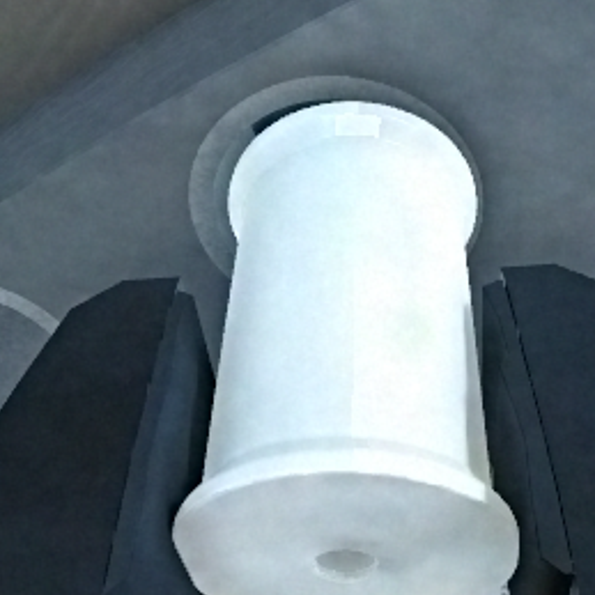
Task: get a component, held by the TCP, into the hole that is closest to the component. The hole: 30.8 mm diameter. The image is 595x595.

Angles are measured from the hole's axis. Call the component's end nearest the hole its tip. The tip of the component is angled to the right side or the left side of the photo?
It is angled to the left side.

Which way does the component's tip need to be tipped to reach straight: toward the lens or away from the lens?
Away from the lens, by 4.5°.

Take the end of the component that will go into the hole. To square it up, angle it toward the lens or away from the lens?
Away from the lens

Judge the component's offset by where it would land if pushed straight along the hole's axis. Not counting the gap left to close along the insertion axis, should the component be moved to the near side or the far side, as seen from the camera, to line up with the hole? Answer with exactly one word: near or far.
far

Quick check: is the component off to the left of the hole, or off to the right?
It's off to the right.

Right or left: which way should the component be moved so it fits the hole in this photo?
left
